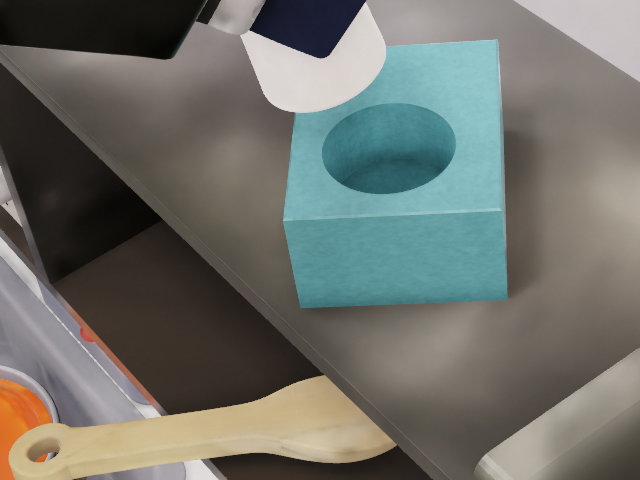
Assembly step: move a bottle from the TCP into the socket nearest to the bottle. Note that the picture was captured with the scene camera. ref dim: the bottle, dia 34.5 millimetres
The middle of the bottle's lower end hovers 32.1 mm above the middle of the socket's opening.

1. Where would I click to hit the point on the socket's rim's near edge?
[396, 193]
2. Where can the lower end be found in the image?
[325, 70]
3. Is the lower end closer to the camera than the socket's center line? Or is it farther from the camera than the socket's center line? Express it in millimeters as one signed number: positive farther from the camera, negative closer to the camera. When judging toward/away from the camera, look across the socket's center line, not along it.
-2.4
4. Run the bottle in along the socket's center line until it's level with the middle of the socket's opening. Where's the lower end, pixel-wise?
[339, 160]
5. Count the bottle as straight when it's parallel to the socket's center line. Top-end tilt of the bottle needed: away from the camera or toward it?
The top end needs tilting 2° toward the camera.
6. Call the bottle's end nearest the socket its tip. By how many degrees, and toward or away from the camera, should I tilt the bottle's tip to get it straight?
2 degrees, away from the camera.
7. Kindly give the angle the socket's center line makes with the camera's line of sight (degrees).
48
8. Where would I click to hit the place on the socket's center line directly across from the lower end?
[376, 57]
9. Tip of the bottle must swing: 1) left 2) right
1
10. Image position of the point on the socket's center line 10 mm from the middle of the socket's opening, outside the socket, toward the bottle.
[385, 120]
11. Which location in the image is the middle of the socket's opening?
[388, 147]
